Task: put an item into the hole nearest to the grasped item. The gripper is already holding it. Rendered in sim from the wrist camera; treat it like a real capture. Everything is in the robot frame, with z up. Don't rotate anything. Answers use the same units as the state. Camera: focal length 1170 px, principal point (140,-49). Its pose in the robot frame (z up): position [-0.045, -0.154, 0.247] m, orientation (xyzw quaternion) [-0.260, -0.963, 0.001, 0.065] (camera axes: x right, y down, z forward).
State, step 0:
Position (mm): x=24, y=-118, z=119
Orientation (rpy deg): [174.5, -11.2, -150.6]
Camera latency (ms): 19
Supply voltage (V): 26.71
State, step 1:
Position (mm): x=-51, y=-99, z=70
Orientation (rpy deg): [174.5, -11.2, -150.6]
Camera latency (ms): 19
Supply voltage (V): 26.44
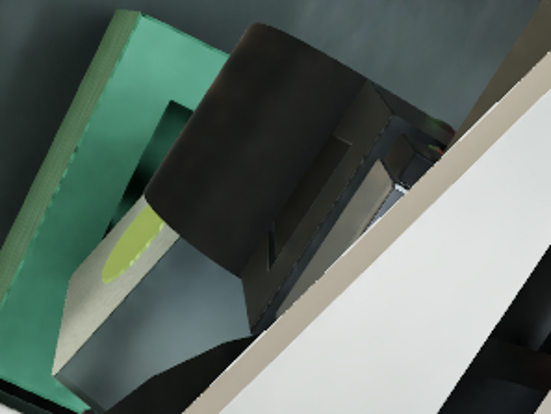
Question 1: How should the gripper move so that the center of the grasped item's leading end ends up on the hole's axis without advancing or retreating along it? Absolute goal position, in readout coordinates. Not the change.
x=-51, y=-99, z=70
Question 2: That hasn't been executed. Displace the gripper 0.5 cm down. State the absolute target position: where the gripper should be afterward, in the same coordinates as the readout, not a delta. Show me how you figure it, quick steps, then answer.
Now at x=-51, y=-99, z=70
Move by x=0, y=0, z=-5
x: -51 + 0 = -51
y: -99 + 0 = -99
z: 70 - 5 = 65
Answer: x=-51, y=-99, z=65
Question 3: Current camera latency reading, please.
19 ms
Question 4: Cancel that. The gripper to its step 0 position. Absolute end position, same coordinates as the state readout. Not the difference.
x=24, y=-118, z=119
